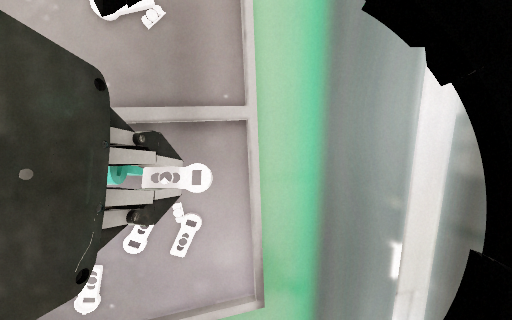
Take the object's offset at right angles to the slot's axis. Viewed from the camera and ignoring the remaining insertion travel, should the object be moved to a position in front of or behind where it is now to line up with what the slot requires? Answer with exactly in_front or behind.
behind

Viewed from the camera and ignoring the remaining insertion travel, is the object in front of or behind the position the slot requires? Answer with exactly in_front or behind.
in_front

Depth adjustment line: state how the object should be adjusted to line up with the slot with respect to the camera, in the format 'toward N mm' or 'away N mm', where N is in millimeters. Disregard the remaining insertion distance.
away 2.8 mm

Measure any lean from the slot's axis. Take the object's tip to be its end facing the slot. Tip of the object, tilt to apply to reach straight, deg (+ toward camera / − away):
13°

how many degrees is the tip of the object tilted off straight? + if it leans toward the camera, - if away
-13°

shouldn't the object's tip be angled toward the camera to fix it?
yes

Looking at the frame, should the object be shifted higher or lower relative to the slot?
Higher
